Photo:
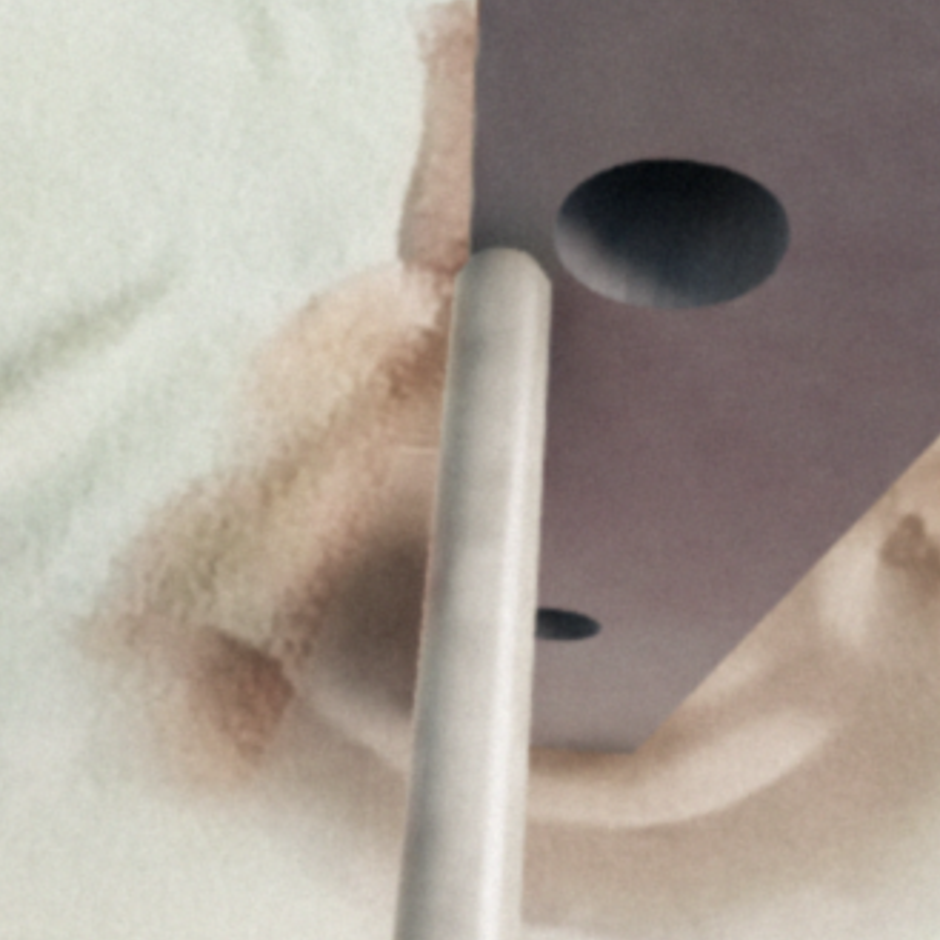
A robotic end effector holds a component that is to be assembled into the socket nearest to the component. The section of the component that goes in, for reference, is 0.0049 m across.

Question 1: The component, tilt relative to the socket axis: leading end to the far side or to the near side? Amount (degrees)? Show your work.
Leading end at [504, 269]
30 mm back along its center line: [458, 906]
If it were straight, that would be at [436, 904]
The difference has a component of 0.7 px to the far side
At about 1.91 px/mm, that's 0.7 / 1.91 = 0.4 mm
Its rear end leans asin(0.4 / 30) = 1° that way, so its leading end points to the near side
Answer: 1° to the near side

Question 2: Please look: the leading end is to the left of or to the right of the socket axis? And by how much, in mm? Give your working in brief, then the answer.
Leading end at [504, 269], socket at [669, 241]
Gap along the axis ≈ 0.2 mm
Pushed straight in, it lands at [504, 266]
Its miss has a component of 162.1 px left
Scale that way ≈ 21.51 px/mm
Offset = 162.1 / 21.51 = 7.5 mm
Answer: 7.5 mm left

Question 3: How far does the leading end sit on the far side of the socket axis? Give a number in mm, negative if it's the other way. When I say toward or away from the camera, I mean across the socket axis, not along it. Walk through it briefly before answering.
Leading end at [504, 269], socket at [669, 241]
Gap along the axis ≈ 0.2 mm
Pushed straight in, it lands at [504, 266]
Its miss has a component of 39.7 px to the far side
Scale that way ≈ 13.34 px/mm
Offset = 39.7 / 13.34 = 3.0 mm
Answer: +3.0

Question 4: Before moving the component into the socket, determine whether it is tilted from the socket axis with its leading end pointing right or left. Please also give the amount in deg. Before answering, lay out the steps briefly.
Leading end at [504, 269]
30 mm back along its center line: [458, 906]
If it were straight, that would be at [436, 904]
The difference has a component of 21.3 px right
At about 23.81 px/mm, that's 21.3 / 23.81 = 0.9 mm
Its rear end leans asin(0.9 / 30) = 2° that way, so its leading end points left
Answer: 2° left
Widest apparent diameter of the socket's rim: 236 px
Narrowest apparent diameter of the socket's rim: 149 px
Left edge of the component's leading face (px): [455, 266]
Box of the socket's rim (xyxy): [554, 159, 789, 308]
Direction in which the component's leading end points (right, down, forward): [0.06, -0.98, 0.21]
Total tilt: 2°
